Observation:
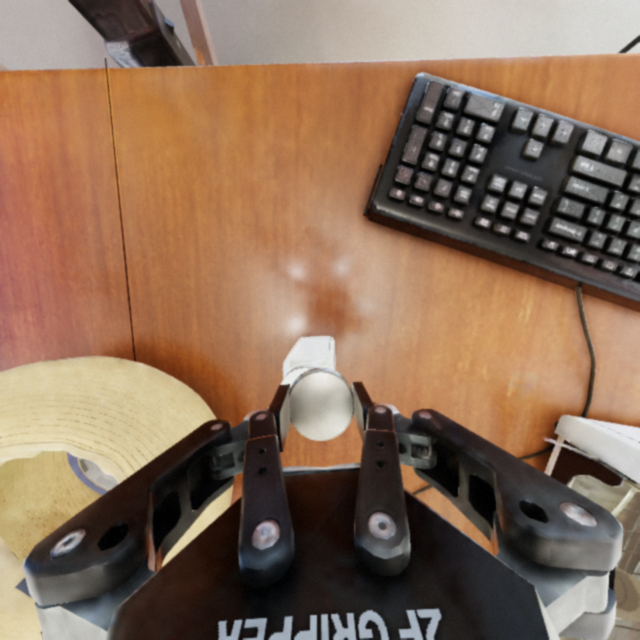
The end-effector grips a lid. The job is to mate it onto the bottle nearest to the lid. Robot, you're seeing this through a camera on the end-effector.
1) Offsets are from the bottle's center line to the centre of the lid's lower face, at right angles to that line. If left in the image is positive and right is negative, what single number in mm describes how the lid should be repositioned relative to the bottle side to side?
+10.9 mm
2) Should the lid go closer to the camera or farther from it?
Farther
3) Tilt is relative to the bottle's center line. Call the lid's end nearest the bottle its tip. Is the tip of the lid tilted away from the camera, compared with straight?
Yes
